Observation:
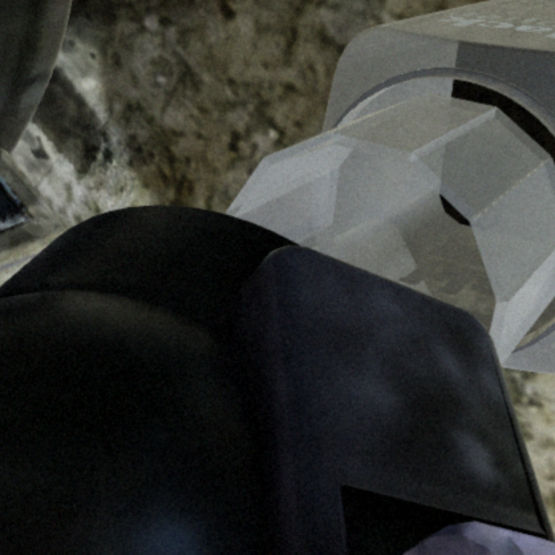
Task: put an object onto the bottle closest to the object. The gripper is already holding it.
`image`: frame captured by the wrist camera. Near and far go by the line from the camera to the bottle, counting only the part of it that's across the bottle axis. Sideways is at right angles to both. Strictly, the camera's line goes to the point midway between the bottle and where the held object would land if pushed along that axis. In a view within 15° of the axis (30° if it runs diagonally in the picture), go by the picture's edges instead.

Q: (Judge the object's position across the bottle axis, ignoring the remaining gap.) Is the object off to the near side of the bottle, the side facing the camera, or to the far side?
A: far
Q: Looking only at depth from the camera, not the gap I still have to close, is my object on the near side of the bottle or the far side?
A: It's on the far side.
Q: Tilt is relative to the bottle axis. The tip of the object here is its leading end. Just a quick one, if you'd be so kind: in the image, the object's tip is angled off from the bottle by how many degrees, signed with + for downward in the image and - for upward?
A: -14°
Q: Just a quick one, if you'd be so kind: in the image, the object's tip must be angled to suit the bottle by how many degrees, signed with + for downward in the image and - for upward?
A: +14°
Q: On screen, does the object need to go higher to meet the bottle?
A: Yes
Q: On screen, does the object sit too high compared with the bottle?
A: No
